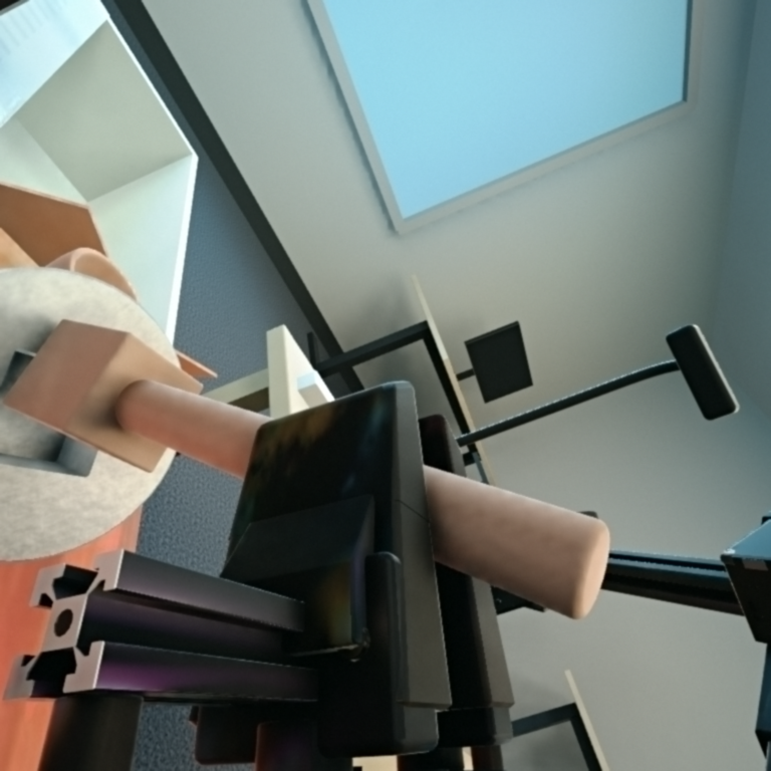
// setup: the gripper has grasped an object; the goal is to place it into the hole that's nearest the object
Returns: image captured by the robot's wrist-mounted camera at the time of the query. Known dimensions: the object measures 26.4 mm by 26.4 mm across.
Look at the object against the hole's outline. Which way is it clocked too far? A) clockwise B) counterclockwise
A
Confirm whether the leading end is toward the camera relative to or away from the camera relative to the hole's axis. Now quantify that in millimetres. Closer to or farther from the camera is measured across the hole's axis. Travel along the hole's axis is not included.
away, 0.1 mm
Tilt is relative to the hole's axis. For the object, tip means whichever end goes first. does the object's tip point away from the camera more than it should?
no
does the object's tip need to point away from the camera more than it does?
yes
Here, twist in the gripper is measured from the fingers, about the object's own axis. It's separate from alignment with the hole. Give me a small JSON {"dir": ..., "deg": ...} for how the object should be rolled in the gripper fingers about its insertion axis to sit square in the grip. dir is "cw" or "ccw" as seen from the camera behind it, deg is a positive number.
{"dir": "ccw", "deg": 2}
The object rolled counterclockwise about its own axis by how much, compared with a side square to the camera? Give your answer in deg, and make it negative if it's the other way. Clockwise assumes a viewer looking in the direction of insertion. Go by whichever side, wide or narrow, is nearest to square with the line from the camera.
-11
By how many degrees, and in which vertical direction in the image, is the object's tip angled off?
2° up
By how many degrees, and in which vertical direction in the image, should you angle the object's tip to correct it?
2° down
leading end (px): (75, 383)
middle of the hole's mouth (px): (54, 416)
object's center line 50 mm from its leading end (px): (184, 420)
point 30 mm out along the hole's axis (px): (105, 435)
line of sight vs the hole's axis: 23 degrees
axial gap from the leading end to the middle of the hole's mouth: 3.5 mm
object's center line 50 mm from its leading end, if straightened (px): (174, 409)
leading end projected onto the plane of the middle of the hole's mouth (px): (69, 382)
